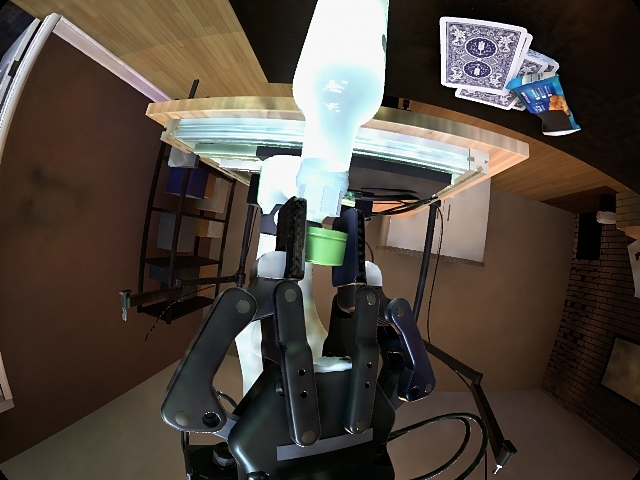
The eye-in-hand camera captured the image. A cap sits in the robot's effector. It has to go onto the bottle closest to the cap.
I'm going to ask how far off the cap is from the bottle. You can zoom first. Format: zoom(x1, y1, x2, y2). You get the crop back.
zoom(280, 180, 380, 280)
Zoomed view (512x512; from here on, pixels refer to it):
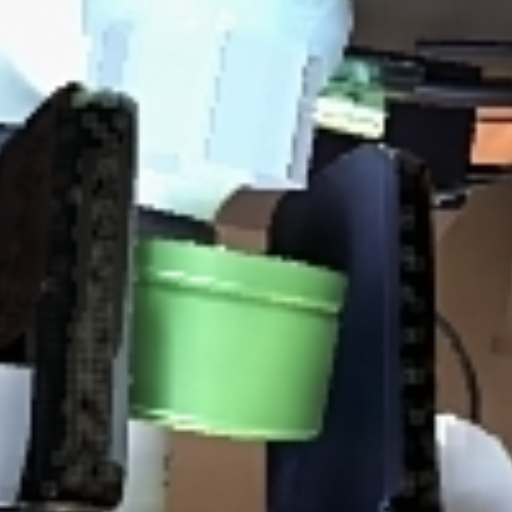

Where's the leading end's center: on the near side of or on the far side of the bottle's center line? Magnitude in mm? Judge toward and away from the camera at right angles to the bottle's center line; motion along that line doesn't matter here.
Can't tell exactly from this view: somewhere between 9.0 mm to the near side and 13.0 mm to the far side. A closer look or another angle would help.

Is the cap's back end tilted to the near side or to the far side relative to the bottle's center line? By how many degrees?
near side, 1 deg

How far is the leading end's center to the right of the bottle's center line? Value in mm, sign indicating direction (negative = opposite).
2.9

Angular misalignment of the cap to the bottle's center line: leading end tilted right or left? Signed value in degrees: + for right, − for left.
0

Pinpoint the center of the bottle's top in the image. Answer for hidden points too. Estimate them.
[188, 168]

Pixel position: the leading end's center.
[205, 252]

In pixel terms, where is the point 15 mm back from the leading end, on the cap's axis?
[180, 406]

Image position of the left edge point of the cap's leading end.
[64, 228]

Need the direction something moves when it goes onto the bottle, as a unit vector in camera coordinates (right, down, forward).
[0.16, -0.99, -0.01]

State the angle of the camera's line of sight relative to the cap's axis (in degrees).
88 deg

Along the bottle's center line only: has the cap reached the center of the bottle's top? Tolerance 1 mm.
no

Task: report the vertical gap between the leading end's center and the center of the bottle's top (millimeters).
7.4 mm

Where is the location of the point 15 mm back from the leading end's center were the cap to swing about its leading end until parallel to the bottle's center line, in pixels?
[180, 406]

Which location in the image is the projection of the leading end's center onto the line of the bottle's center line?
[175, 246]

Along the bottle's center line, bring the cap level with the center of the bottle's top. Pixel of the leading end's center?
[218, 175]
